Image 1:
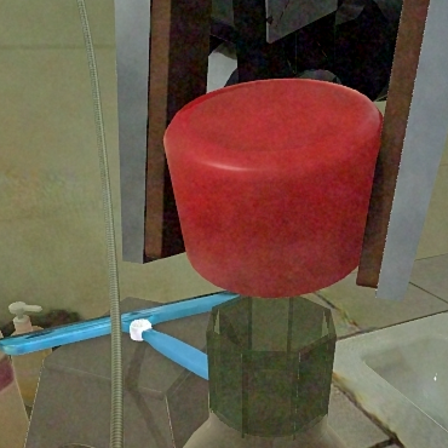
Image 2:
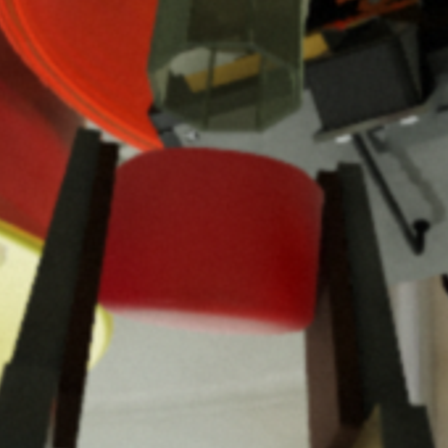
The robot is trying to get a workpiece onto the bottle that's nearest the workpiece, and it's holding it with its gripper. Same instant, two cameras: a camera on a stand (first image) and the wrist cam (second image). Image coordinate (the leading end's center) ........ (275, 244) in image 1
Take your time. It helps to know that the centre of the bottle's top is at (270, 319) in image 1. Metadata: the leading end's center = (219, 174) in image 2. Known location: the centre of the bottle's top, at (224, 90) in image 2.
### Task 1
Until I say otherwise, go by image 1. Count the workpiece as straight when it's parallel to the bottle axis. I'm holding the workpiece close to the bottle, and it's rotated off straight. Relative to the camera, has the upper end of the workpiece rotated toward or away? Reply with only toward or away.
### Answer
toward
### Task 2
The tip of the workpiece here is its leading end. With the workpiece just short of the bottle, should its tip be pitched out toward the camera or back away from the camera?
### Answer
Out toward the camera
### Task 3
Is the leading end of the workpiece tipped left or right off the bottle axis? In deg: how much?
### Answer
3° right
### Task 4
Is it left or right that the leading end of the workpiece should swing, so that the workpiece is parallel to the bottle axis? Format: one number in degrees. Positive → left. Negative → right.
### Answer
+3
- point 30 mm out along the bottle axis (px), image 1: (277, 159)
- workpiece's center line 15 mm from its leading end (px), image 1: (273, 165)
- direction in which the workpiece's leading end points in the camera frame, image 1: [0.09, 0.69, 0.72]
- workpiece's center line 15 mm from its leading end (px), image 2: (208, 271)
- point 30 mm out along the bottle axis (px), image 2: (209, 255)
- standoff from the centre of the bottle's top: 16 mm
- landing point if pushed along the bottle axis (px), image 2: (226, 93)
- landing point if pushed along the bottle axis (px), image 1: (271, 321)
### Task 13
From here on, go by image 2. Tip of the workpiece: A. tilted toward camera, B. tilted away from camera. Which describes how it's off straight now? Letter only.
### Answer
A
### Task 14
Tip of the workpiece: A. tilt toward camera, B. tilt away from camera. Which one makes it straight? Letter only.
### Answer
B
